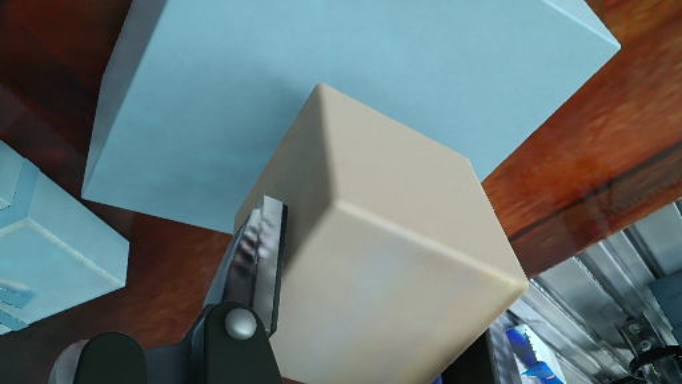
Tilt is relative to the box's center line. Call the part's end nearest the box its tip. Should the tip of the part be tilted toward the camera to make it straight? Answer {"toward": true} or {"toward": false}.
{"toward": true}
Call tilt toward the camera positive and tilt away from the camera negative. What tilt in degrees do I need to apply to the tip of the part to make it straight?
+12.8°
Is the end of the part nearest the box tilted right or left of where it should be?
right
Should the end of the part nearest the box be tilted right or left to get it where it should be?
left
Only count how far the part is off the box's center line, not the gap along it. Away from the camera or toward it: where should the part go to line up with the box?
Away from it
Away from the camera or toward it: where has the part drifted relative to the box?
Toward it
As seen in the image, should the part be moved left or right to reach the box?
Right
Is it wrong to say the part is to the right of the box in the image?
Yes
